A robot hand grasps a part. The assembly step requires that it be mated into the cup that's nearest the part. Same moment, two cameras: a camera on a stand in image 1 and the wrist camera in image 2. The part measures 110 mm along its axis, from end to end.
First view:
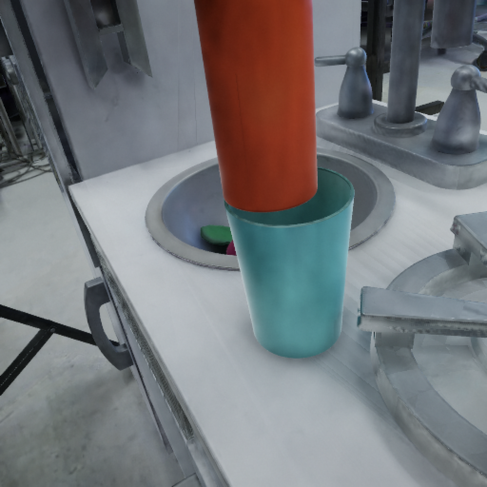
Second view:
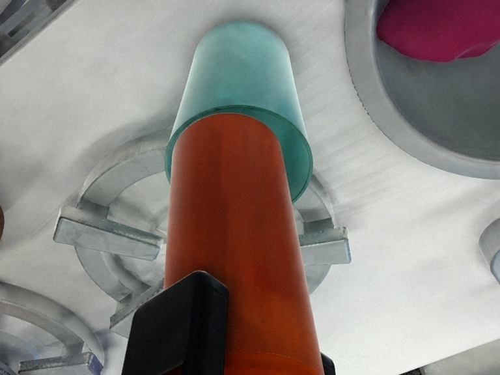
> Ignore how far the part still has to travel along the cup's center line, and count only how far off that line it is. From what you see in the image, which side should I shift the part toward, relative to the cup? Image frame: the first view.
The right
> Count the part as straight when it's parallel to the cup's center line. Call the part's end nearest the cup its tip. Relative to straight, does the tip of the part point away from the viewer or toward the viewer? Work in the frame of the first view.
toward
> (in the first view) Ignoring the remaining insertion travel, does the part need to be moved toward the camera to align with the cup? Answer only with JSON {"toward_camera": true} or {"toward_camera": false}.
{"toward_camera": false}
